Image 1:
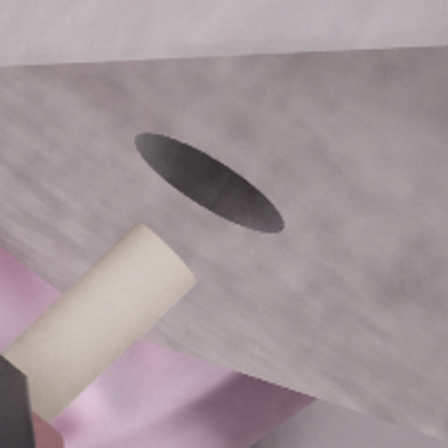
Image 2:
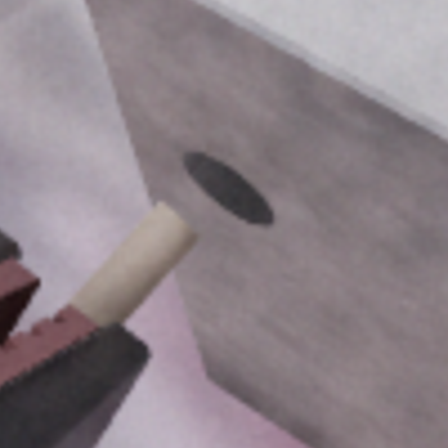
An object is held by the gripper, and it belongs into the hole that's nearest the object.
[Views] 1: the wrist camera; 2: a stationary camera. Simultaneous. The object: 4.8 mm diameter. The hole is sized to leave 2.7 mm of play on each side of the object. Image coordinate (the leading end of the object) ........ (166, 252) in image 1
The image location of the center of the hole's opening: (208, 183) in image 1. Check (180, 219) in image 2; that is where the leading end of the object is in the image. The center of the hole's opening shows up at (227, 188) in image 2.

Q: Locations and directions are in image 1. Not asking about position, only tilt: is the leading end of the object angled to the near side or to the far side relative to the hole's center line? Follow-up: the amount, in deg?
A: near side, 5 deg
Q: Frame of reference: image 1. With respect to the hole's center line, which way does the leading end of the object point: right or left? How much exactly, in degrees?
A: right, 13 deg
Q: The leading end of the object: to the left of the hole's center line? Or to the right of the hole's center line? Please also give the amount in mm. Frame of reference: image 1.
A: 0 mm
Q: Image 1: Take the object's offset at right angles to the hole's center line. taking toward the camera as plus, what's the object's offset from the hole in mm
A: +2 mm
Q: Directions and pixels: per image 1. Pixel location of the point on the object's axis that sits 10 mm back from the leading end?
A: (39, 374)
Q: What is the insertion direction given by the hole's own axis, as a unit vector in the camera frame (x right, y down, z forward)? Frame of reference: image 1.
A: [0.55, -0.83, 0.09]
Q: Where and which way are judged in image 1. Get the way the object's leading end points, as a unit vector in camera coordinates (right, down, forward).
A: [0.72, -0.69, -0.02]
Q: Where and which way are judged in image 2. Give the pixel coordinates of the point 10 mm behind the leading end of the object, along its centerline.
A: (99, 309)
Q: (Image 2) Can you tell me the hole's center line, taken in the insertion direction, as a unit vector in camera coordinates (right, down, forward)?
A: [0.55, -0.67, 0.50]
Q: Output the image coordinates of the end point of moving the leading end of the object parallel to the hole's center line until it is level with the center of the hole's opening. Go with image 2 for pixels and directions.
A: (216, 172)
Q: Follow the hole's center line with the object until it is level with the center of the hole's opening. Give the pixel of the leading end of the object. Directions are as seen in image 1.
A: (216, 176)
